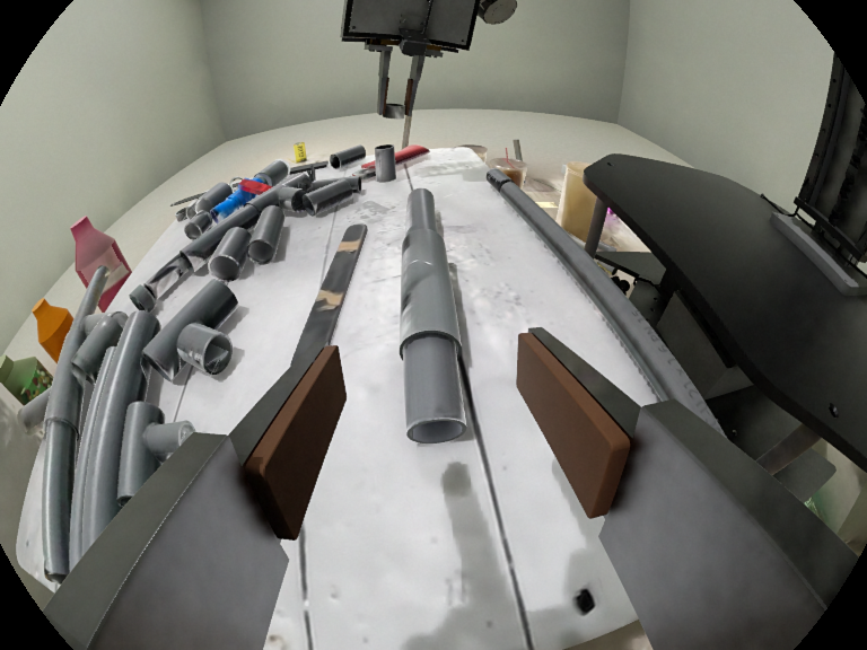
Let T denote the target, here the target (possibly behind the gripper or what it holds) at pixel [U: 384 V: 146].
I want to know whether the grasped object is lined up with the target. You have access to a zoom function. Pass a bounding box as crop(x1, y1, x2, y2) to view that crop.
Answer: crop(340, 70, 460, 190)
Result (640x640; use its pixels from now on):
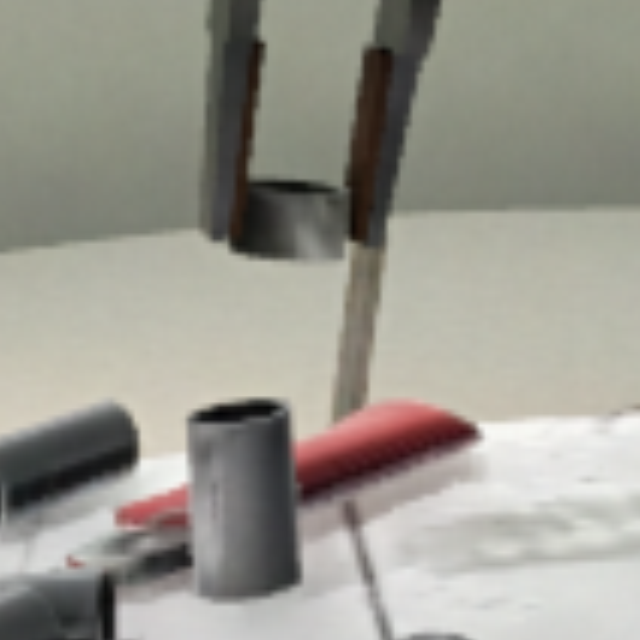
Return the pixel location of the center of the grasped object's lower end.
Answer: (286, 256)
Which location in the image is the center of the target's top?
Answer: (238, 411)
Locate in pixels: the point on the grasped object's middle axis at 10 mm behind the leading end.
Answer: (291, 214)
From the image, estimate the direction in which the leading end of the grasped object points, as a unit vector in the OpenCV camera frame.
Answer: [-0.14, 0.75, 0.65]
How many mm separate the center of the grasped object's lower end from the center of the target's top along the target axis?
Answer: 37 mm
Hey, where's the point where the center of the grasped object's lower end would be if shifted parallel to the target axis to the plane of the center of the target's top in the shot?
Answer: (297, 403)
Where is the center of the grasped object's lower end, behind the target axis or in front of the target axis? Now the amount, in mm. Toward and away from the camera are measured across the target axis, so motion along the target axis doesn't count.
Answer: Hard to tell from this view: probably between 4 mm in front and 21 mm behind. A closer look or another angle would help.
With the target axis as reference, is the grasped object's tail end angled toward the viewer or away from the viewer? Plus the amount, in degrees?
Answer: 3 deg away
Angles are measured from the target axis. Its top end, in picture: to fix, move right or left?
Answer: left
